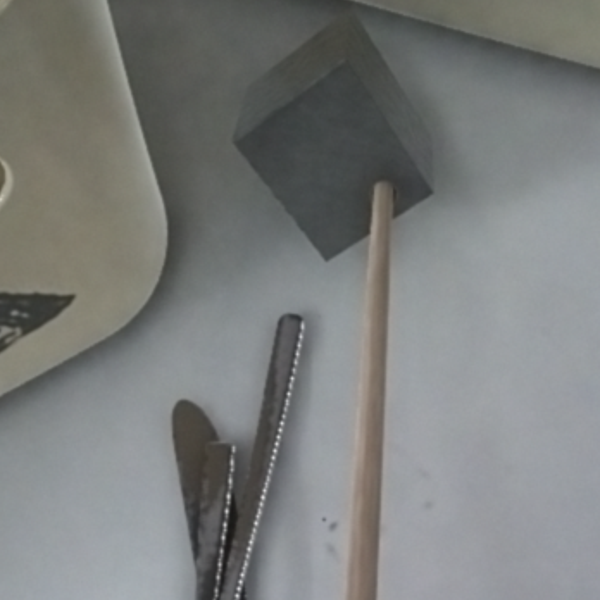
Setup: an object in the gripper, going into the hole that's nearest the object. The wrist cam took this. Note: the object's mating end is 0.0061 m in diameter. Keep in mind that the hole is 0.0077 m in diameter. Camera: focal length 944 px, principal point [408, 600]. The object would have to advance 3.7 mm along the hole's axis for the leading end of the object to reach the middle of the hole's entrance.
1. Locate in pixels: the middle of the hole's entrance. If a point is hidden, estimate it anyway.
[384, 195]

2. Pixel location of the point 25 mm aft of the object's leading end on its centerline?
[380, 247]

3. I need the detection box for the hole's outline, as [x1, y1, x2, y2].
[371, 182, 396, 207]

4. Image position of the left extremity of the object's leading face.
[374, 187]

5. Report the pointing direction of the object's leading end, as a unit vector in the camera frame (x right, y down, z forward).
[0.03, -0.88, 0.47]

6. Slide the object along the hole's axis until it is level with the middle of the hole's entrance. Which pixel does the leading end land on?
[384, 181]

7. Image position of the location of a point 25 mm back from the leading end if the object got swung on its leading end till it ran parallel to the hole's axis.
[382, 229]

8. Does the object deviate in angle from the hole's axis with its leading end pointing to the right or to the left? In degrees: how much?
1 degree right

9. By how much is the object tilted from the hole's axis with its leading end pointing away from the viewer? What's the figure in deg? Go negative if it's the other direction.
-13

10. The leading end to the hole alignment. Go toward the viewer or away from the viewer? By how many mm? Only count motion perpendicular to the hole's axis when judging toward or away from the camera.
4.0 mm away

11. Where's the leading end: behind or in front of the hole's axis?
In front

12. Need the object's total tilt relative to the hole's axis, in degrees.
13
